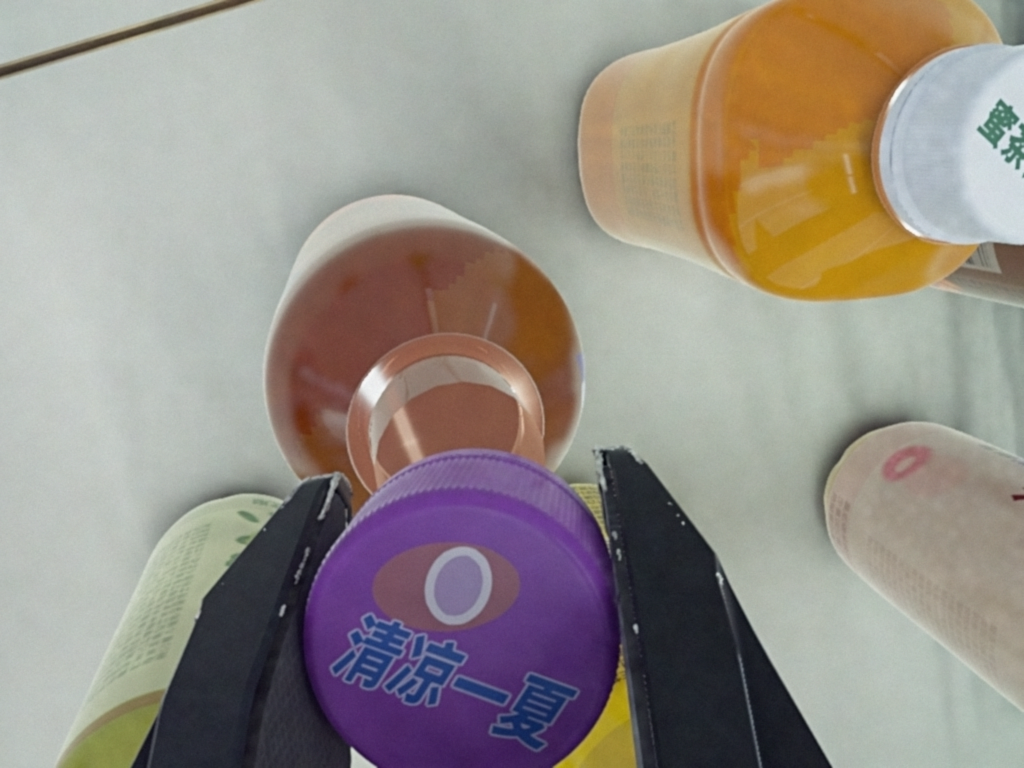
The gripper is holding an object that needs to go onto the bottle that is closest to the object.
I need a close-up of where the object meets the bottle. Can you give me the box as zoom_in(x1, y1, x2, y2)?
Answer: zoom_in(180, 198, 750, 768)
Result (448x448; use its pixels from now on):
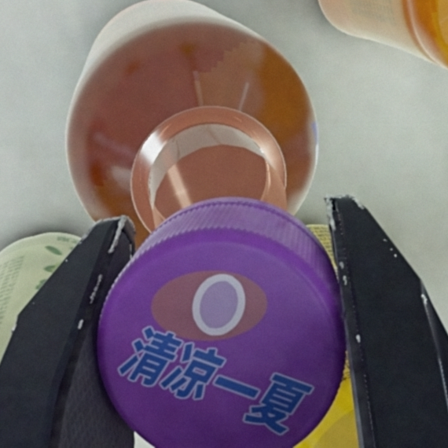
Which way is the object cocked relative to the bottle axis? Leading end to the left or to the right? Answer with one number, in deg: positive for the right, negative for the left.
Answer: 11
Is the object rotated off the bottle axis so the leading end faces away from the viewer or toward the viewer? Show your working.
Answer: Leading end at (233, 300)
10 mm back along its center line: (226, 327)
If it were straight, that would be at (245, 336)
The difference has a component of 13.8 px toward the viewer
At about 7.11 px/mm, that's 13.8 / 7.11 = 1.9 mm
Its back end leans asin(1.9 / 10) = 11° that way, so its leading end points away from the viewer
Answer: Away
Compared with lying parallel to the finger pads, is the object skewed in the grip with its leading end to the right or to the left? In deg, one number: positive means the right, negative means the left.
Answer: -1
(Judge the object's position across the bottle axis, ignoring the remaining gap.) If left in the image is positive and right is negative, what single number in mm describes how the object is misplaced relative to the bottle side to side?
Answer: +2.8 mm
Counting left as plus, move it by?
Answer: -2.8 mm
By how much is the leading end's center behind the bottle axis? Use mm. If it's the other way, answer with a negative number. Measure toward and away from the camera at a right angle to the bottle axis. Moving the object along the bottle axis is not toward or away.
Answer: 1.9
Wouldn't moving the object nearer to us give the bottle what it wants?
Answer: Yes
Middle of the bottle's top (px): (221, 209)
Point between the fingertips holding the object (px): (226, 203)
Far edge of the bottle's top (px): (241, 268)
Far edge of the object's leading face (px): (264, 397)
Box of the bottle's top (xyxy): [153, 144, 286, 272]
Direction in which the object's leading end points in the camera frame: [0.05, -0.12, 0.99]
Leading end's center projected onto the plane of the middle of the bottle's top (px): (209, 224)
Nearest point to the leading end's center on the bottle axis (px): (248, 281)
